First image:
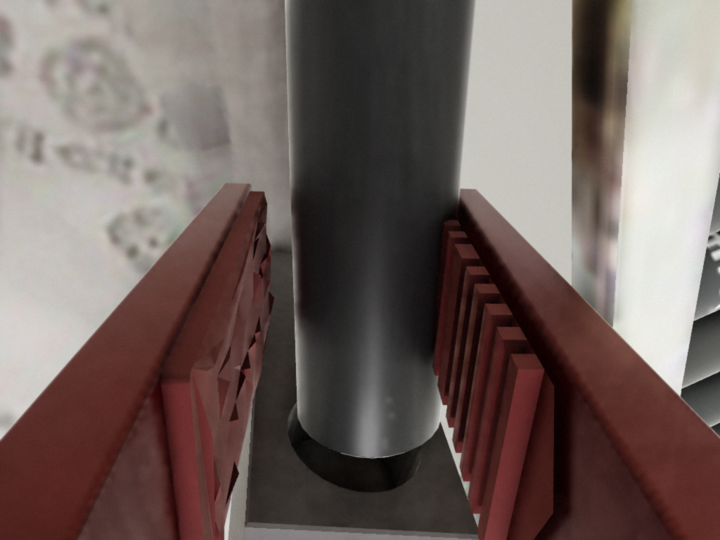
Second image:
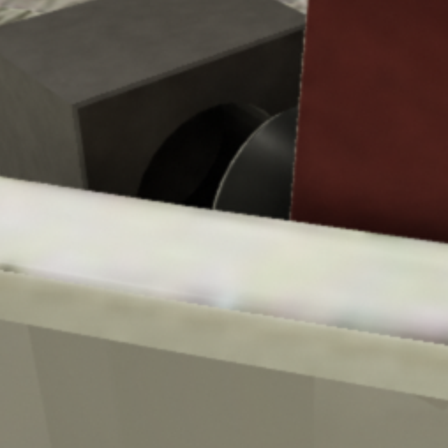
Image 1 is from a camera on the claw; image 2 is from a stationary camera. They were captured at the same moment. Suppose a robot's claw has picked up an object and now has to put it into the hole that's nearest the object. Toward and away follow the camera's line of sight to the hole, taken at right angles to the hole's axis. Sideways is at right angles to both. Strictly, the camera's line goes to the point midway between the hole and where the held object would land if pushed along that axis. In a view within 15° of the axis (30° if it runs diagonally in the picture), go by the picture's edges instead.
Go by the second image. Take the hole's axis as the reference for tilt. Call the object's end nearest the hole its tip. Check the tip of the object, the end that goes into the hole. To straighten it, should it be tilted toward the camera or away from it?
Away from it
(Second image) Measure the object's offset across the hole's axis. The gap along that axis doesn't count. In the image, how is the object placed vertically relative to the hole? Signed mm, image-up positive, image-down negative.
+4 mm
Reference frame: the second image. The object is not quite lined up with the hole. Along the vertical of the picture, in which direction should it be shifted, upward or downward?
Downward
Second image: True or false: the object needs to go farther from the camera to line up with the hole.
True
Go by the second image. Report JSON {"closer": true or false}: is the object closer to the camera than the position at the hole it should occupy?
{"closer": true}
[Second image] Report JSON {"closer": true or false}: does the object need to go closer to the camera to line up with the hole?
{"closer": false}
